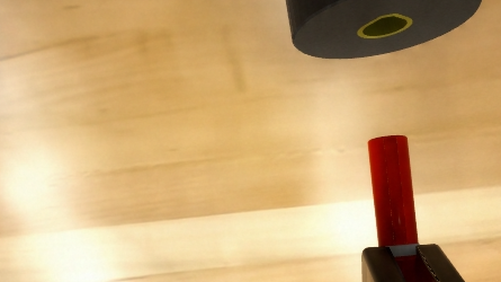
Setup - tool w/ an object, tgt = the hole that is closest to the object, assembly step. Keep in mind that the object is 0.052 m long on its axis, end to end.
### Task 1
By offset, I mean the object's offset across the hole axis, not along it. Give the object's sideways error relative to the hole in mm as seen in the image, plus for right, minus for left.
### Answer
-4.9 mm
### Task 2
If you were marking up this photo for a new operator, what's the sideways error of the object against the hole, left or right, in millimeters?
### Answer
Left, 4.9 mm
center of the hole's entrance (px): [385, 26]
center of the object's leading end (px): [387, 138]
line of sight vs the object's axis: 80.6 degrees
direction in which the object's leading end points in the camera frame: [-0.09, -0.99, 0.09]
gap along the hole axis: 32.2 mm
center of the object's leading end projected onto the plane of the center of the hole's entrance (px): [368, 30]
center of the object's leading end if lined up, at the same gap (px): [404, 135]
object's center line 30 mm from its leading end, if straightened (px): [406, 242]
